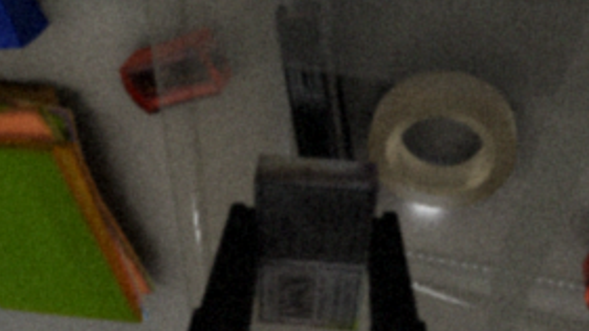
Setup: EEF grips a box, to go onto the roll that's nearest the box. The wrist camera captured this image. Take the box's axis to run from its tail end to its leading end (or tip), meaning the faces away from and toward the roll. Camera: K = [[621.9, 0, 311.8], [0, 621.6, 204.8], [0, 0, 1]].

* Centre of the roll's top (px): [439, 155]
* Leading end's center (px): [313, 235]
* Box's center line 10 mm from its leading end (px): [310, 262]
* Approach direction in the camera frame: [0.22, -0.67, 0.71]
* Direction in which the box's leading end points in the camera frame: [0.07, -0.64, 0.77]
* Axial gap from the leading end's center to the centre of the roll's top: 48.0 mm
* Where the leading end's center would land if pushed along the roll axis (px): [346, 131]
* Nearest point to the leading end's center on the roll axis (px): [425, 265]
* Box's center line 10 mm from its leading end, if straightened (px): [304, 263]
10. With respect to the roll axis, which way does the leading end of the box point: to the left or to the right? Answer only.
Left
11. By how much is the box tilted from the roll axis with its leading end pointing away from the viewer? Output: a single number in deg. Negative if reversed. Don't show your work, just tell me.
4
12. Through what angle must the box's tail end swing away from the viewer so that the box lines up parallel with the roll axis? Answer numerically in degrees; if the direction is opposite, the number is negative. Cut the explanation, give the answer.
4
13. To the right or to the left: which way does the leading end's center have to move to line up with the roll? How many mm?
Right, 30.7 mm
